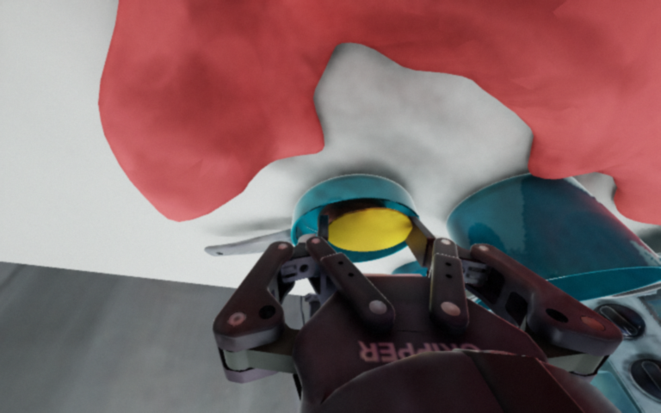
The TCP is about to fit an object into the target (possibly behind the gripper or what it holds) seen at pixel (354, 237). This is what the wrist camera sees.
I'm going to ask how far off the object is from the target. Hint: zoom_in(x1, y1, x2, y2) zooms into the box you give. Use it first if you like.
zoom_in(240, 0, 590, 350)
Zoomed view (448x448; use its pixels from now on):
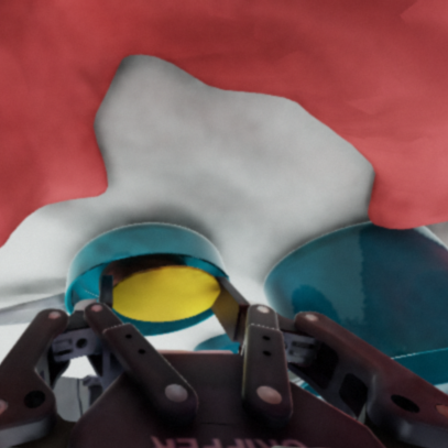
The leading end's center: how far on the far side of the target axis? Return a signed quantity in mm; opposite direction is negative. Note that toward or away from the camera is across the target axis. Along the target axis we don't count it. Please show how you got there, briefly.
Leading end at (163,295), target at (146,303)
Gap along the axis ≈ 7.9 mm
Pushed straight in, it lands at (161,284)
Its miss has a component of 16.9 px nearer to the camera
Scale that way ≈ 0.76 px/mm
Offset = 16.9 / 0.76 = 22.2 mm
Final answer: -22.2
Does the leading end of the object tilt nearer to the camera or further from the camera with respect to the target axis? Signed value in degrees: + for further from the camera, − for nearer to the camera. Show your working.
Leading end at (163,295)
10 mm back along its center line: (164,310)
If it were straight, that would be at (165,310)
The difference has a component of 0.1 px further from the camera
At about 0.77 px/mm, that's 0.1 / 0.77 = 0.1 mm
Its rear end leans asin(0.1 / 10) = 1° that way, so its leading end points nearer to the camera
Final answer: -1
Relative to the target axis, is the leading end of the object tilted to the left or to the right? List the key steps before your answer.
Leading end at (163,295)
10 mm back along its center line: (164,310)
If it were straight, that would be at (165,310)
The difference has a component of 0.7 px to the left
At about 1.73 px/mm, that's 0.7 / 1.73 = 0.4 mm
Its rear end leans asin(0.4 / 10) = 2° that way, so its leading end points to the right
Final answer: right
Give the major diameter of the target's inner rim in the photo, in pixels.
162
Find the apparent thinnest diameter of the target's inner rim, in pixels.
79
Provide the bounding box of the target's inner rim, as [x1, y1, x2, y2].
[67, 254, 228, 334]
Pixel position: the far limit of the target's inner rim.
(152,334)
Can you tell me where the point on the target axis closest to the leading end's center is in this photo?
(147,314)
